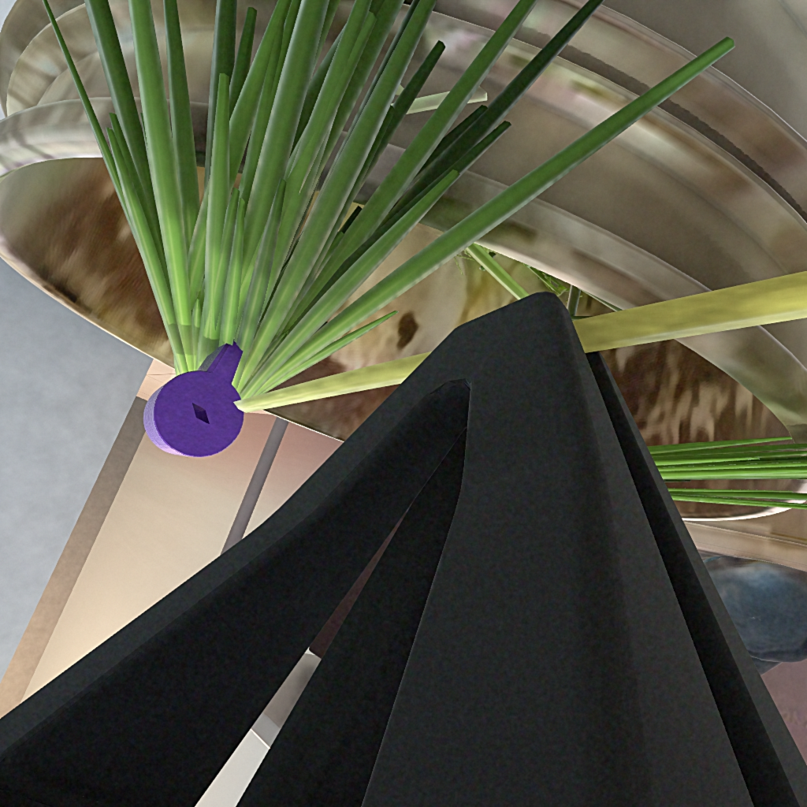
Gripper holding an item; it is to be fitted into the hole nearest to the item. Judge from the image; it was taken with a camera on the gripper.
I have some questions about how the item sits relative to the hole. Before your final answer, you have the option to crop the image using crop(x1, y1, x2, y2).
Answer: crop(180, 370, 320, 510)
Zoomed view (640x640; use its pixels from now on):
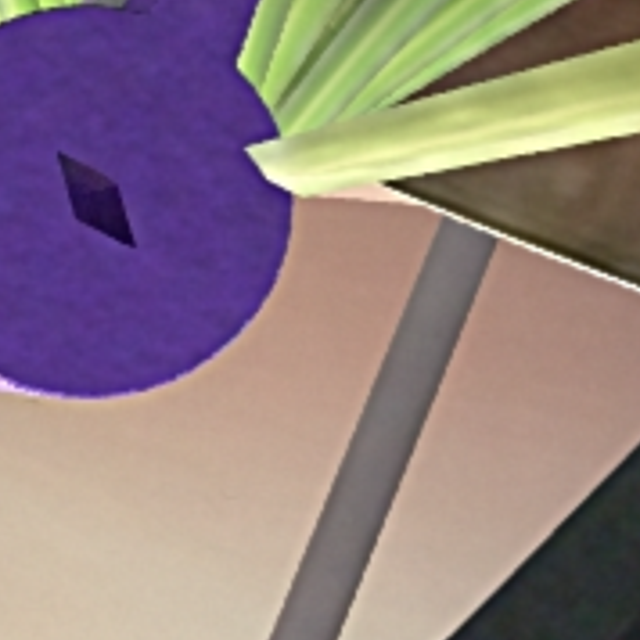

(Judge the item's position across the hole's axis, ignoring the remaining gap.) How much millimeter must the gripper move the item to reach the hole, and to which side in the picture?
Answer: 3.1 mm to the left

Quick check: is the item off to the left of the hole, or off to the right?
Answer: It's off to the right.

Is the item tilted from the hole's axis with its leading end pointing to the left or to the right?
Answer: left

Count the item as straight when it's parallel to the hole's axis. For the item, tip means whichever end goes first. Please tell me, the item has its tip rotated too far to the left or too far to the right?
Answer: Too far to the left.

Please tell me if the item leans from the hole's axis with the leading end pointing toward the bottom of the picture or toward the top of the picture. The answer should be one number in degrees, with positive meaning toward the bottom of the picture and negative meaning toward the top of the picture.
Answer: 1

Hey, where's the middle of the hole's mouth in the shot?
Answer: (96, 200)

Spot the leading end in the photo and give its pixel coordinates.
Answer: (267, 173)

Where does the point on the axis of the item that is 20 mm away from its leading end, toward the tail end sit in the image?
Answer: (441, 142)

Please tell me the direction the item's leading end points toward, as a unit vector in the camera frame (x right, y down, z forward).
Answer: [-0.63, 0.08, 0.77]

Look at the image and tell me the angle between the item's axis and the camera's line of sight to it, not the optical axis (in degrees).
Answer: 23°

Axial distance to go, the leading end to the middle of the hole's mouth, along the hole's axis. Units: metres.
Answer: Hard to tell from nearly end-on: about 0.0280 to 0.0470 m. A look from the side would help.

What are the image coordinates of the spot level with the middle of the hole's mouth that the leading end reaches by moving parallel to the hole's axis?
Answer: (147, 201)

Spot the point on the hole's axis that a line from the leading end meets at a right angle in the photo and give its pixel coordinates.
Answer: (206, 171)
